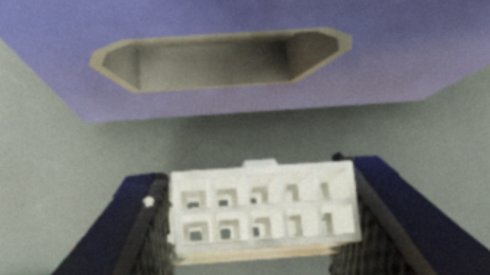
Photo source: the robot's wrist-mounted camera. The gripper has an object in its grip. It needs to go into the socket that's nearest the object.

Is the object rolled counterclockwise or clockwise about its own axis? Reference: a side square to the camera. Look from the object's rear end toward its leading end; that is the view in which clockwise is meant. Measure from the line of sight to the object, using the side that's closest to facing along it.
Clockwise
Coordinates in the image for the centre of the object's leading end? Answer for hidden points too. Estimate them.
(251, 173)
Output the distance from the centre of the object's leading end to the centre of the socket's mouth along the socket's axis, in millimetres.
16
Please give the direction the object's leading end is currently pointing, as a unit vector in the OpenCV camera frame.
[-0.07, -0.98, 0.21]
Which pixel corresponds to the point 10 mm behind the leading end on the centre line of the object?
(257, 245)
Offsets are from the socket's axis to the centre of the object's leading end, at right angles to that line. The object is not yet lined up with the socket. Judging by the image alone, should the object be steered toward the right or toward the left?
Toward the left
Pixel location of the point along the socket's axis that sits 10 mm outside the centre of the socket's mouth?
(225, 133)
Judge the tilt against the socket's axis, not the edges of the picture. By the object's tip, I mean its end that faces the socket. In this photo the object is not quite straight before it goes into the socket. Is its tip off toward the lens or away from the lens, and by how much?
Away from the lens, 5°
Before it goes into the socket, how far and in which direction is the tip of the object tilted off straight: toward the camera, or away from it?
5° away from the camera
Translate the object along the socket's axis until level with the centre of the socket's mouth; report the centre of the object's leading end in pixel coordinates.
(242, 63)
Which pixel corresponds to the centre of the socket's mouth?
(219, 65)
